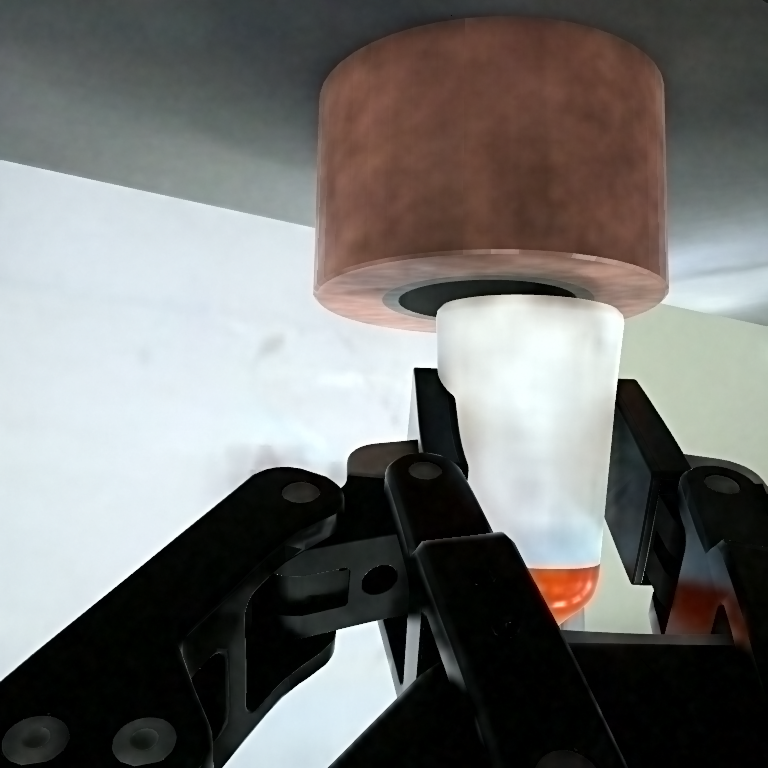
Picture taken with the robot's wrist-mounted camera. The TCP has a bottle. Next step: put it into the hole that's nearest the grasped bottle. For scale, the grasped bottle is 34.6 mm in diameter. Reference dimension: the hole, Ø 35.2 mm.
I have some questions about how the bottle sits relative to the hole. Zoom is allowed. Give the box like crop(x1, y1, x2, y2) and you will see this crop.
crop(338, 160, 768, 590)
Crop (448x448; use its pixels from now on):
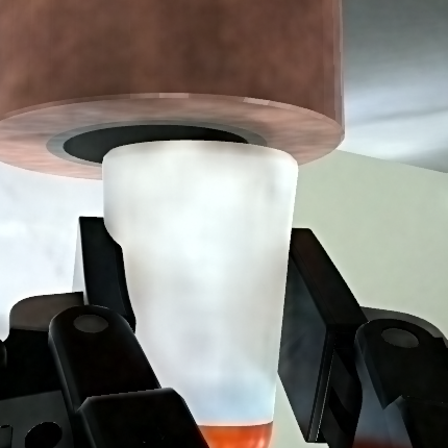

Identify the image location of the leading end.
x=198, y=154

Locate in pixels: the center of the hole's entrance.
x=154, y=148

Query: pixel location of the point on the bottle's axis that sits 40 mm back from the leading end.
x=189, y=378

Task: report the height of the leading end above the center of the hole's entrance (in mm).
3.4 mm

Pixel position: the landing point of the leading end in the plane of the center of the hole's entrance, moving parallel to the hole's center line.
x=198, y=136

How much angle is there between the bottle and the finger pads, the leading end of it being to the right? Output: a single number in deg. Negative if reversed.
1

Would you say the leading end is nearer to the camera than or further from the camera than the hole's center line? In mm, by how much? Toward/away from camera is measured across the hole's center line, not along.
Nearer, 9.1 mm

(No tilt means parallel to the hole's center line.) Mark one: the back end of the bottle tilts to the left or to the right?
left

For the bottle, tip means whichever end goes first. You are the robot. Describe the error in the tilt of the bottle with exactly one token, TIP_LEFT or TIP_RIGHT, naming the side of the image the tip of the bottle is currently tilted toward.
TIP_RIGHT

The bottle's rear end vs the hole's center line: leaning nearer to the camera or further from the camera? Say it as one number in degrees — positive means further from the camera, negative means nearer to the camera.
4

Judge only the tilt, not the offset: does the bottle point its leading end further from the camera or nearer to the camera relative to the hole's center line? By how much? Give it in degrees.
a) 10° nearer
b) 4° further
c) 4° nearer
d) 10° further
c
